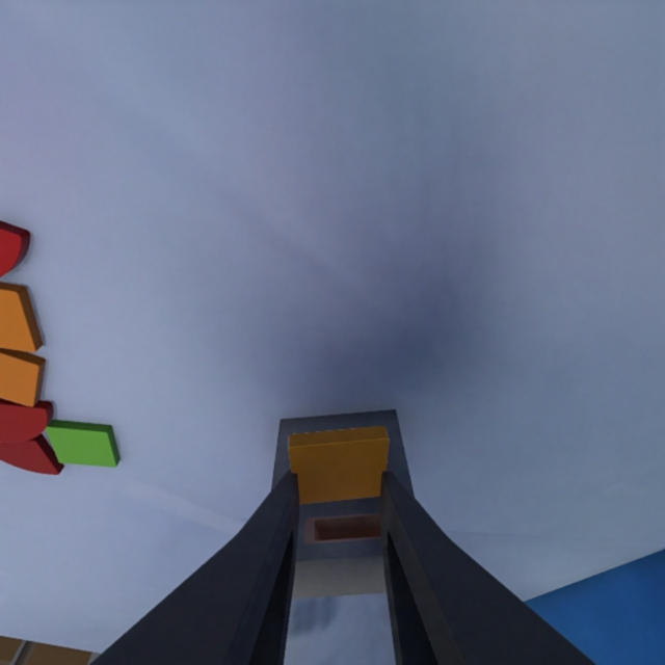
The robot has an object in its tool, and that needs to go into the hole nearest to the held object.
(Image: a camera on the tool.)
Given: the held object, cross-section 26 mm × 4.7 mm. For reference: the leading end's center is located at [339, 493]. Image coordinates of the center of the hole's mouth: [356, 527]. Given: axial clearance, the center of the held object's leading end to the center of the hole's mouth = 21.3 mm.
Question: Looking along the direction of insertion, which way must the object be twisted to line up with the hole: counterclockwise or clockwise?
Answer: clockwise
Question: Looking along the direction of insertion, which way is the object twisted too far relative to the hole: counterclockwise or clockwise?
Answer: counterclockwise
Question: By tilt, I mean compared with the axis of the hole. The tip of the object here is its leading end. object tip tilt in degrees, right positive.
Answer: -5
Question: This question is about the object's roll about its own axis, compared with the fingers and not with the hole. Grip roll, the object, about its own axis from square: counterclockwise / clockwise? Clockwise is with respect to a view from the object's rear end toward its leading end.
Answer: counterclockwise
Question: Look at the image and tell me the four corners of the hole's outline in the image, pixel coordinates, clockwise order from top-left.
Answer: [314, 519], [397, 513], [400, 534], [314, 540]
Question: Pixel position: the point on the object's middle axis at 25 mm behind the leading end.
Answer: [338, 438]
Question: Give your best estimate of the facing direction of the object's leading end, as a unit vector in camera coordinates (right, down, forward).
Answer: [0.02, 0.82, 0.57]
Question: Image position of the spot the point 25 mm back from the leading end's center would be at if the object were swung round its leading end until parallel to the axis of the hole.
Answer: [330, 439]
